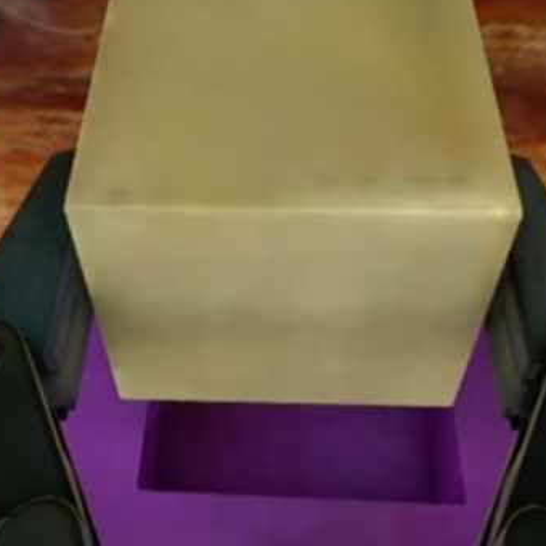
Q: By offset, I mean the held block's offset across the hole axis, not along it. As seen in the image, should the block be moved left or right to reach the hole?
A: Right
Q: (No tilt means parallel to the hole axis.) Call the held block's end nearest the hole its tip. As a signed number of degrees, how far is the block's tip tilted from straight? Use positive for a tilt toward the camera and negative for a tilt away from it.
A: -3°
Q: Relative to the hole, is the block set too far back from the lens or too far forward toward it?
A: Too far back from the lens, 5 mm.
